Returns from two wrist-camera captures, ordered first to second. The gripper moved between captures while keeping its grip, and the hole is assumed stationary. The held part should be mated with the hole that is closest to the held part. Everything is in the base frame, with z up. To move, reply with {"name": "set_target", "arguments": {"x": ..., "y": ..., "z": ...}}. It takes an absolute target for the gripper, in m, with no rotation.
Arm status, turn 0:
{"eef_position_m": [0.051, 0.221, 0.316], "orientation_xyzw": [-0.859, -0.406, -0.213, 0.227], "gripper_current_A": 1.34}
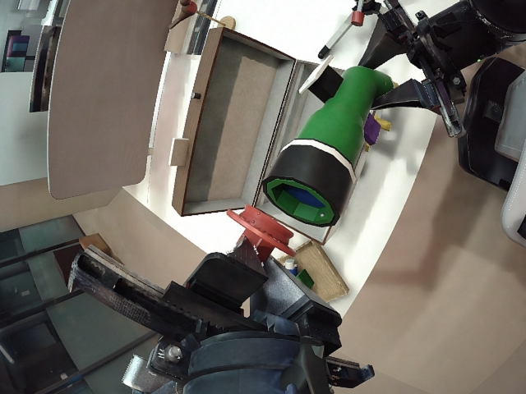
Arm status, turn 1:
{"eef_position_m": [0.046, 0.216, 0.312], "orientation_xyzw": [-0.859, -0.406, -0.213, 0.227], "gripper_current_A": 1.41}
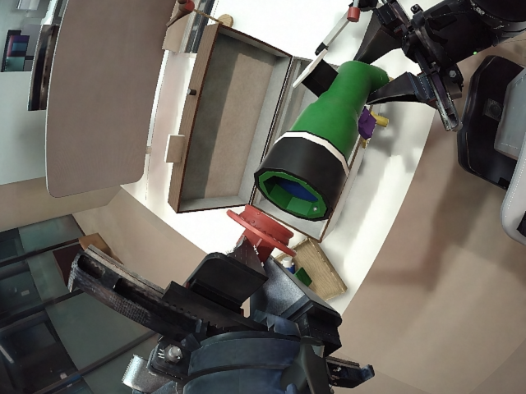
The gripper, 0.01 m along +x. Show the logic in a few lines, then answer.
Now at [0.046, 0.216, 0.312]
Move by [0.010, 0.000, 0.000]
x: 0.046 + 0.010 = 0.056
y: 0.216 + 0.000 = 0.216
z: 0.312 + 0.000 = 0.312
Answer: {"name": "set_target", "arguments": {"x": 0.056, "y": 0.216, "z": 0.312}}
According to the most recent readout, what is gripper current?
1.41 A
